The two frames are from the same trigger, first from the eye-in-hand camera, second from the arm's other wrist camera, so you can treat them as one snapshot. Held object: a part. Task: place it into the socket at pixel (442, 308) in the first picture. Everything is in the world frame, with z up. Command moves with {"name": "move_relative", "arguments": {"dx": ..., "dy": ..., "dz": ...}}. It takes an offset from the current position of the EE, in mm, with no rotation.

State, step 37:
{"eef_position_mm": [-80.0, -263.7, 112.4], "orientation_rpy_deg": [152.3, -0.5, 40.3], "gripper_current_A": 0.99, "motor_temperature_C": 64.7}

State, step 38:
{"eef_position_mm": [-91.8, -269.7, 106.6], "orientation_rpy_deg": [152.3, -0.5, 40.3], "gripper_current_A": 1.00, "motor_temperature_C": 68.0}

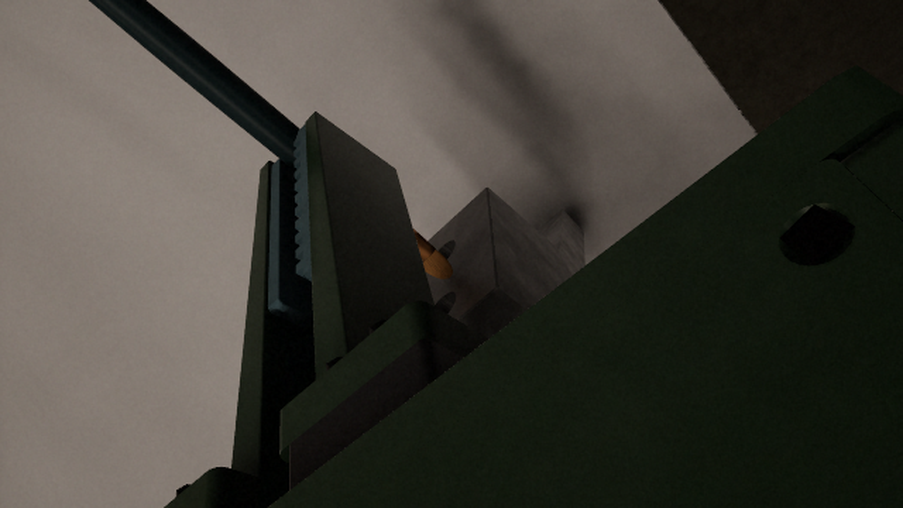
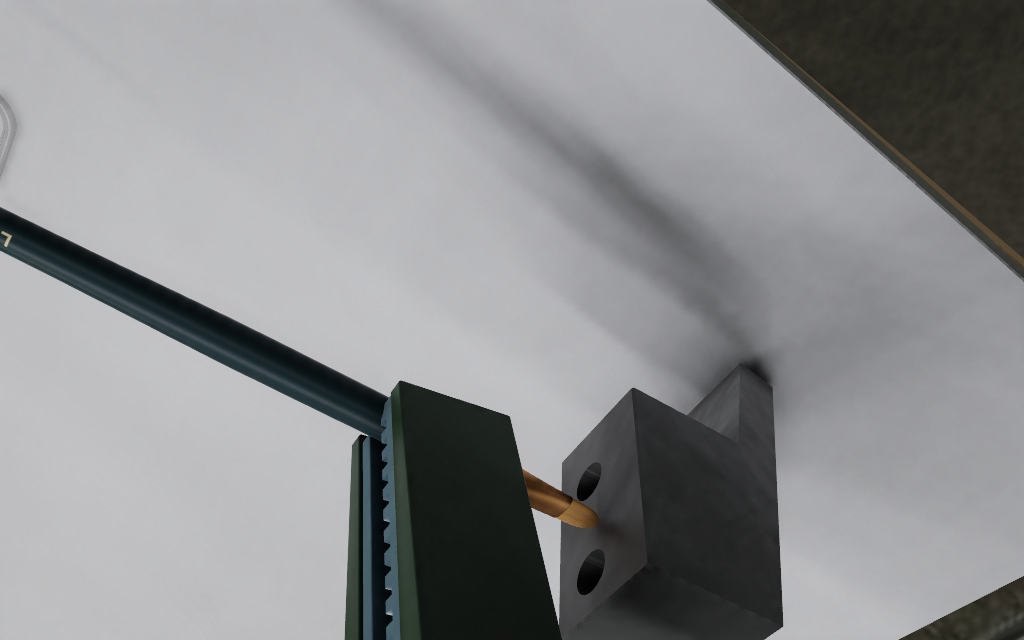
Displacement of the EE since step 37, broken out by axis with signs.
[-11.8, -6.0, -5.8]
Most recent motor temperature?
68.0 C
